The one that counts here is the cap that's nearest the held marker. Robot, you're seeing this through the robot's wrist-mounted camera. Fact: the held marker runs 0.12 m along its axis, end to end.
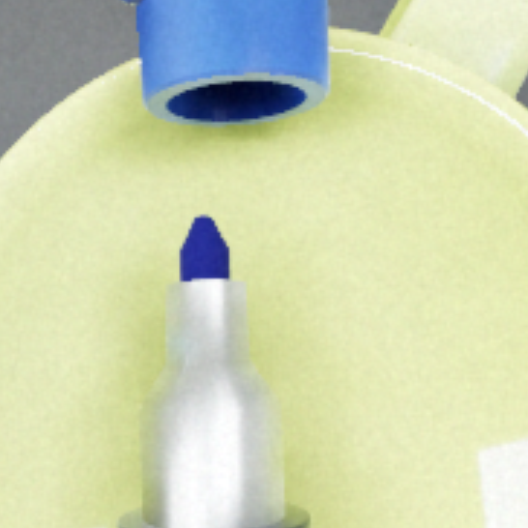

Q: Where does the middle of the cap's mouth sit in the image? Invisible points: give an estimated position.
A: (235, 102)

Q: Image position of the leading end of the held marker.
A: (203, 214)

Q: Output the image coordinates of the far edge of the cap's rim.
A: (235, 121)

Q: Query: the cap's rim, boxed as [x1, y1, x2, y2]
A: [166, 80, 306, 121]

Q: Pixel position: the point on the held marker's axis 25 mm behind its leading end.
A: (212, 489)

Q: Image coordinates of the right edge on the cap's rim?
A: (306, 98)

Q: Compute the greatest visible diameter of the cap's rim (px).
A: 140 px

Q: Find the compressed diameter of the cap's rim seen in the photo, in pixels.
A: 40 px

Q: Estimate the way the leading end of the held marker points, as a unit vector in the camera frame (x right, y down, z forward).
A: [-0.04, -1.00, -0.04]

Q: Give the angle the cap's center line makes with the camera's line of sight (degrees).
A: 75°

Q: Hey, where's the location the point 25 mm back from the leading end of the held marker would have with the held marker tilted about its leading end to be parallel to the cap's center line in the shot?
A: (216, 486)

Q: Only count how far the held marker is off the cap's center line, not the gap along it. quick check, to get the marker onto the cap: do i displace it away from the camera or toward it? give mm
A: away from the camera, 4.2 mm

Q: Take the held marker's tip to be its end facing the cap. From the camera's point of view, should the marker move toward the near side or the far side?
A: Toward the far side.

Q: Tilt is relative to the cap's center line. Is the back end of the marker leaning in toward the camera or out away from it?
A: toward

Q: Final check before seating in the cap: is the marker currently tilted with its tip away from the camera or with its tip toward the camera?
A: It is tilted with its tip 3° away from the camera.
